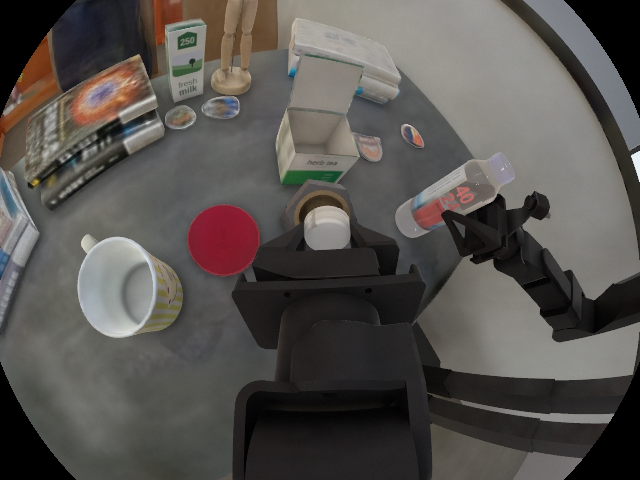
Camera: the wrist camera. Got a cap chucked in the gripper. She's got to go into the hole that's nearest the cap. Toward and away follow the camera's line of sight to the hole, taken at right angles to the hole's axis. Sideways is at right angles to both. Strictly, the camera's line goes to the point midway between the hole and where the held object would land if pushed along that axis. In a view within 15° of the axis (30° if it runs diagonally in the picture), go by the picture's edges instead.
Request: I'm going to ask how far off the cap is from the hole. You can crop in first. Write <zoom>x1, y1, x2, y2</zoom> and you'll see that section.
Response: <zoom>270, 160, 370, 260</zoom>
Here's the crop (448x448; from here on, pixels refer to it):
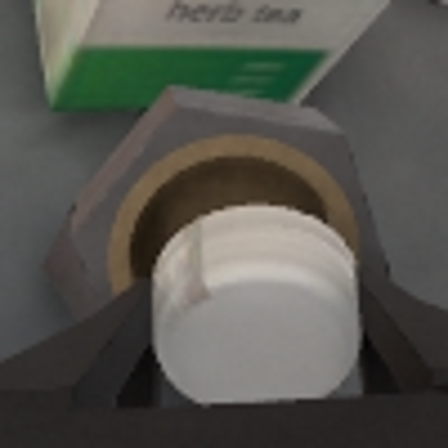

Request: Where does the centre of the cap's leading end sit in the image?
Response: (255, 282)

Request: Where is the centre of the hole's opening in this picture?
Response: (235, 260)

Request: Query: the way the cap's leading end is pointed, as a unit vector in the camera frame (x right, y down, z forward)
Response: [0.00, -0.71, 0.70]

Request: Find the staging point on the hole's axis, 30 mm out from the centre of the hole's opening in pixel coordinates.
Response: (252, 305)

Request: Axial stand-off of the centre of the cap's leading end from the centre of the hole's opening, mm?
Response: Hard to tell from this far: probably 0 to 16 mm. A closer look would help.

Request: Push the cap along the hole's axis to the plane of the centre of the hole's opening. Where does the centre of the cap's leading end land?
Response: (249, 267)

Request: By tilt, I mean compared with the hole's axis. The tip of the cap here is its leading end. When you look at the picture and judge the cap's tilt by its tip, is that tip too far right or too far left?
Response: The tip is too far right.

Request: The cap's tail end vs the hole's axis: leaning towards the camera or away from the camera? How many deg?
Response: 20.8° away

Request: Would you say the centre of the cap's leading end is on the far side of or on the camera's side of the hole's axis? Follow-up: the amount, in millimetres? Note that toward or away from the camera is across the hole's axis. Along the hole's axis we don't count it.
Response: 2.6 mm to the far side

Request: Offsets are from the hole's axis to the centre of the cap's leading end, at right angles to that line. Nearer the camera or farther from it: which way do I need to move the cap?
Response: Nearer the camera.
